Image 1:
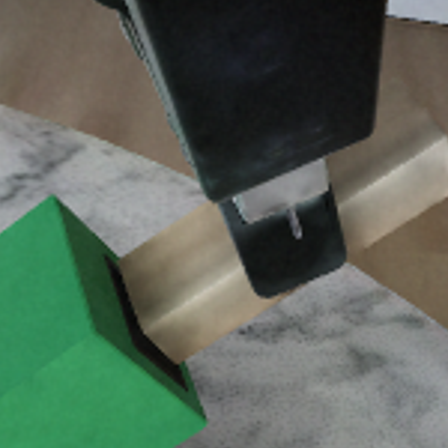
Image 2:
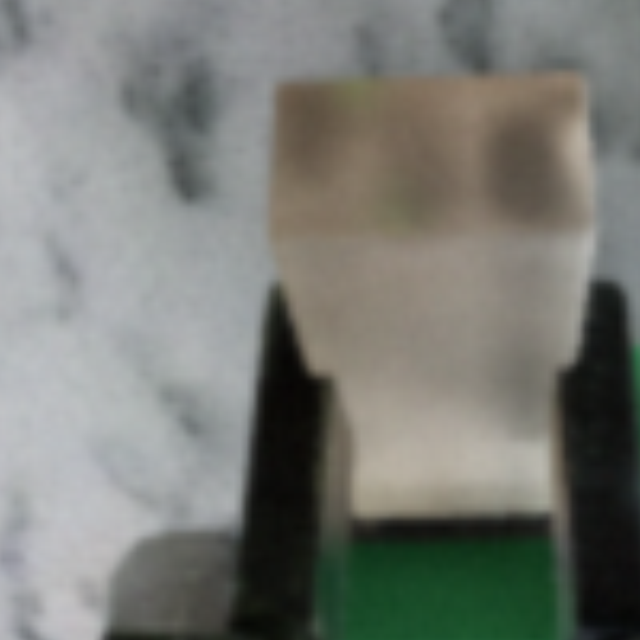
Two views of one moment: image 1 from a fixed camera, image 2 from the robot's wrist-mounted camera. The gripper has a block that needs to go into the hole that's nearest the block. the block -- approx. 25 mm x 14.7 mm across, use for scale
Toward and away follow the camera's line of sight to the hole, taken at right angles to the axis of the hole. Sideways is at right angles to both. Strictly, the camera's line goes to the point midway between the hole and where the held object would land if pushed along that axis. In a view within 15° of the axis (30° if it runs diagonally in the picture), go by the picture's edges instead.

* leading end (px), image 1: [146, 313]
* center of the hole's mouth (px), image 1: [146, 322]
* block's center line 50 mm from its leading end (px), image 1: [330, 194]
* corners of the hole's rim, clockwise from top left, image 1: [109, 262], [154, 305], [182, 382], [136, 343]
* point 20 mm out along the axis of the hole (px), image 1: [216, 273]
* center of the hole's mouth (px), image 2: [470, 460]
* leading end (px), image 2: [452, 461]
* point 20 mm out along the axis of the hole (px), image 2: [468, 412]
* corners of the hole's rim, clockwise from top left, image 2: [361, 397], [577, 393], [583, 524], [360, 529]
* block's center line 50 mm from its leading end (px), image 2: [439, 291]
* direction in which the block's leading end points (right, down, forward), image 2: [0.00, 0.48, 0.88]
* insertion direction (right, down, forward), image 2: [0.00, 0.44, 0.90]
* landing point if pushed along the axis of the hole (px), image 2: [452, 463]
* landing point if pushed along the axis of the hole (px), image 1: [142, 315]

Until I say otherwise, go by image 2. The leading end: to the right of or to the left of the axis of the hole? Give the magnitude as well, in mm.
left, 2.3 mm

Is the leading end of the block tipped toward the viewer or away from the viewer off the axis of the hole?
toward
